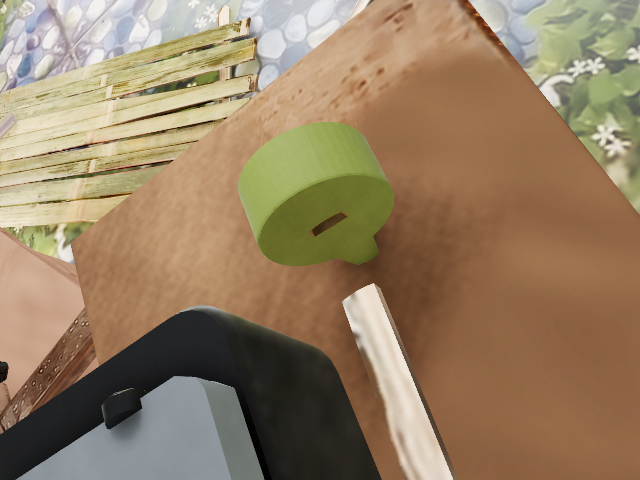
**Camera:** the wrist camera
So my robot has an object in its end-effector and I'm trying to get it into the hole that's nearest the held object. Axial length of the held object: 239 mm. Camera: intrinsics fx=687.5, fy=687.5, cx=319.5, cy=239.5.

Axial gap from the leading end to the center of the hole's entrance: 29.9 mm
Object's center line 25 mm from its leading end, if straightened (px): (389, 362)
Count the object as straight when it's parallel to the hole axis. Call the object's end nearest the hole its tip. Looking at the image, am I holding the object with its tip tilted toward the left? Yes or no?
No
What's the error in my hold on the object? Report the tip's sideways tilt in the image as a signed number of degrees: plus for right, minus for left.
3°
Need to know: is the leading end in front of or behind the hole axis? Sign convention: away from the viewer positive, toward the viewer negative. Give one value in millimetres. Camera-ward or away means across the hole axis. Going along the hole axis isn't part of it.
-0.1
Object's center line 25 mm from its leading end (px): (383, 357)
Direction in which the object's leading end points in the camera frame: [-0.25, -0.70, 0.67]
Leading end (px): (359, 294)
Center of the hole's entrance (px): (327, 223)
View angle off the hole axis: 58 degrees
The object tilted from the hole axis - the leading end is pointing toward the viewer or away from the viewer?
Away
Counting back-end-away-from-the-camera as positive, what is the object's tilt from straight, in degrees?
-11 degrees
